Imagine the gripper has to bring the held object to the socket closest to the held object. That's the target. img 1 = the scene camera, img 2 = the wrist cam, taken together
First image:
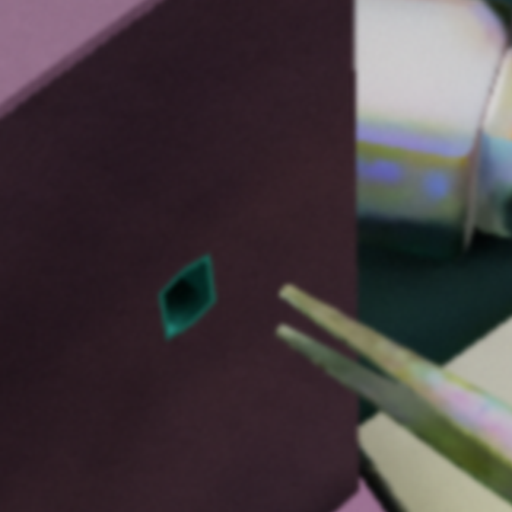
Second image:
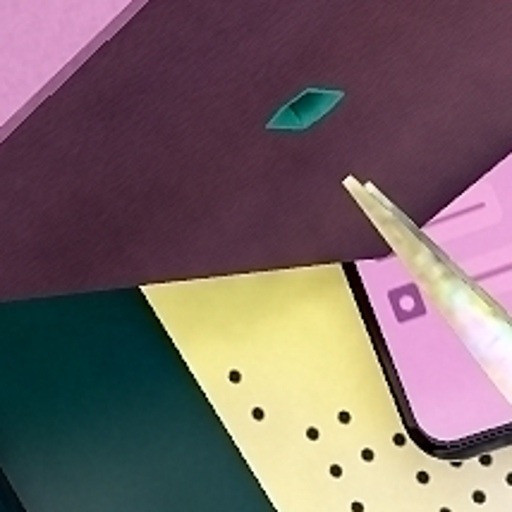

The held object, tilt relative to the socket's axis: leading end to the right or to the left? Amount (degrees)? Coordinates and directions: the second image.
left, 5 deg
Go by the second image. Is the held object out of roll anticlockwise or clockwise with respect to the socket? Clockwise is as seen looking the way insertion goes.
clockwise
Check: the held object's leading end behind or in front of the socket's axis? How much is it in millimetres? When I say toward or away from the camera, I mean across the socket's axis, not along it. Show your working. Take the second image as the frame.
The second image: leading end at [356, 181], socket at [305, 109]
The first image: leading end at [281, 309], socket at [187, 297]
Let g be the gap along the axis, d the offset away from the second image's camera, and s the offset to the right in the second image
s ≈ -0.3 mm
In the second image it looks 9.4 mm out along the axis: 0.94 g + 0.35 d = 9.4
In the first image it looks -4.9 mm across the axis (down is positive): 0.8 d - 0.6 s = -4.9
Solving: g = 12.4 mm, d = -6.4 mm
=> in front, 6.4 mm
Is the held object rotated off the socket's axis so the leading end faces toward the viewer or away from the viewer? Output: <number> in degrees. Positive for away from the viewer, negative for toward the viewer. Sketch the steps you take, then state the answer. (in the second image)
Leading end at [356, 181]
20 mm back along its center line: [470, 310]
If it were straight, that would be at [459, 319]
The difference has a component of 0.9 px toward the viewer
At about 1.66 px/mm, that's 0.9 / 1.66 = 0.5 mm
Its back end leans asin(0.5 / 20) = 1° that way, so its leading end points away from the viewer
=> 1
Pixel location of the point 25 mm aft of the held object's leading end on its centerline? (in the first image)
[475, 431]
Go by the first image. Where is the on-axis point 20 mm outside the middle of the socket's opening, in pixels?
[317, 397]
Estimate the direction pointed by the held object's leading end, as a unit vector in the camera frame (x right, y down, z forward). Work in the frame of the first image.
[-0.74, -0.54, 0.39]
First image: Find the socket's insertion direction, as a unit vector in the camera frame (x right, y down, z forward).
[-0.68, -0.59, 0.43]
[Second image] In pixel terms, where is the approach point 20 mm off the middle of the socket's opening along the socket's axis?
[405, 244]
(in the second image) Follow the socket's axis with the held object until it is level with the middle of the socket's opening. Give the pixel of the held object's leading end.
[291, 93]
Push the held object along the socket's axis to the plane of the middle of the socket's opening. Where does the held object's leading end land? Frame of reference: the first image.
[200, 248]
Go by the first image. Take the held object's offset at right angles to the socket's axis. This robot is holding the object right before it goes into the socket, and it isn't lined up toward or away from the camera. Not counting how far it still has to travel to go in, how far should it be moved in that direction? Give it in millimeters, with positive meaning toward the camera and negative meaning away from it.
-3.9 mm
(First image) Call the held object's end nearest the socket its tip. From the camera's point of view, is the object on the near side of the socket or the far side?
The near side.
